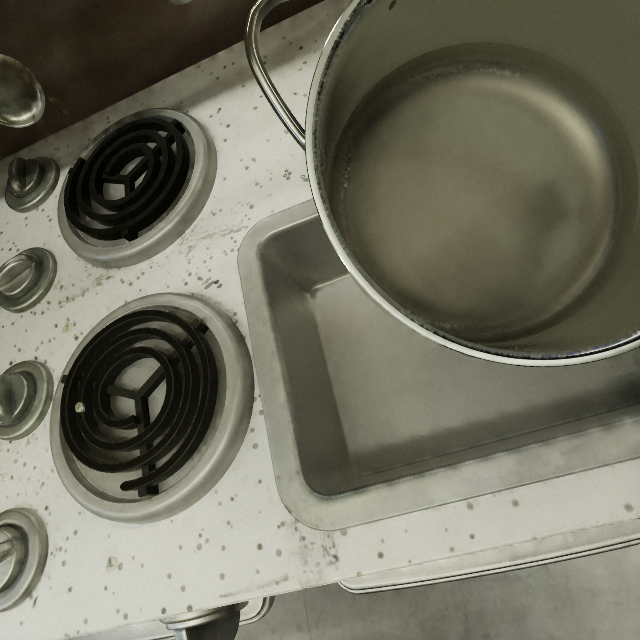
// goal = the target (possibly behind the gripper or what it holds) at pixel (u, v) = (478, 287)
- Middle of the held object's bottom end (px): [468, 203]
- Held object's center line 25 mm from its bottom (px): [490, 181]
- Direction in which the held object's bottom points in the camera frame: [0.03, 0.05, 1.00]
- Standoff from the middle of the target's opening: 52.6 mm
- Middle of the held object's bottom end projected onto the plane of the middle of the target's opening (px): [466, 260]
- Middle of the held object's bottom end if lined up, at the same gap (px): [483, 236]
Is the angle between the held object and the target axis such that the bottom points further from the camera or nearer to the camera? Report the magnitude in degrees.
Further, 15.1°
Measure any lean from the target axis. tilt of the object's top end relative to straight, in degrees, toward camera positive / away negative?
+15.1°
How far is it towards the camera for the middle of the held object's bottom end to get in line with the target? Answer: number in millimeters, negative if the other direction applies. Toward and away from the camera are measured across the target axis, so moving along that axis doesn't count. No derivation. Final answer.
+15.6
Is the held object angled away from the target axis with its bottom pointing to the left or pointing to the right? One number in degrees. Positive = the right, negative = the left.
-17.2
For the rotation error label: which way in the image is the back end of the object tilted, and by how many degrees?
Right, 17.2°
